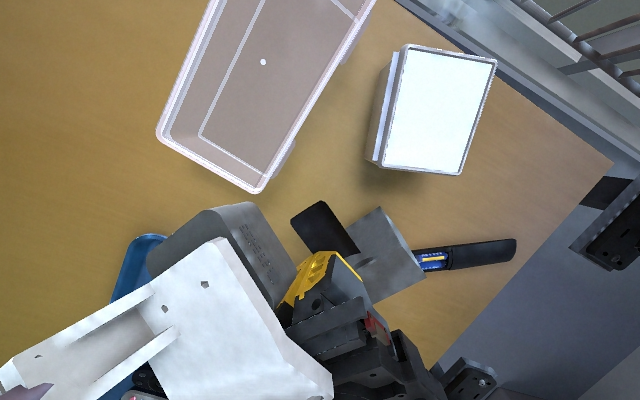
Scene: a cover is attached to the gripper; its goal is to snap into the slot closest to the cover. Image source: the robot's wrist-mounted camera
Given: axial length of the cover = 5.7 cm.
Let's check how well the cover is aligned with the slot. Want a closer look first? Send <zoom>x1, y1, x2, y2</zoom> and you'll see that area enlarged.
<zoom>270, 180, 400, 310</zoom>
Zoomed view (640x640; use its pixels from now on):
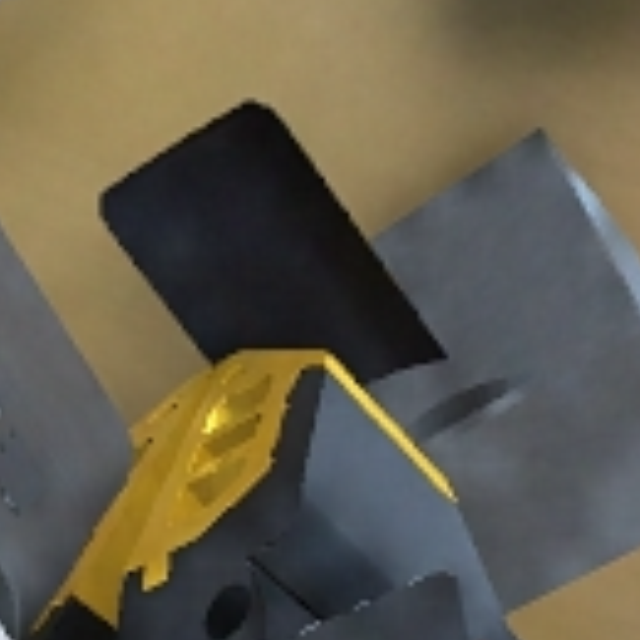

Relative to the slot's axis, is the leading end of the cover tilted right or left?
Left

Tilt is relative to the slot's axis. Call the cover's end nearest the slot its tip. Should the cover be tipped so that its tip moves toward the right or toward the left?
Its tip should move toward the right.

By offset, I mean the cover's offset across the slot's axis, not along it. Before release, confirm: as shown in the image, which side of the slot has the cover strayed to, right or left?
Left

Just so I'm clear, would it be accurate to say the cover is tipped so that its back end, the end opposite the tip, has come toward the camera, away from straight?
No
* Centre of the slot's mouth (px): [443, 415]
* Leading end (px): [359, 395]
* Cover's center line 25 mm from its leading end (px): [280, 288]
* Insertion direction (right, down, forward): [0.64, 0.72, 0.28]
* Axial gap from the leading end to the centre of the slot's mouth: 15 mm
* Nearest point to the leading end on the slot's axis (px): [394, 362]
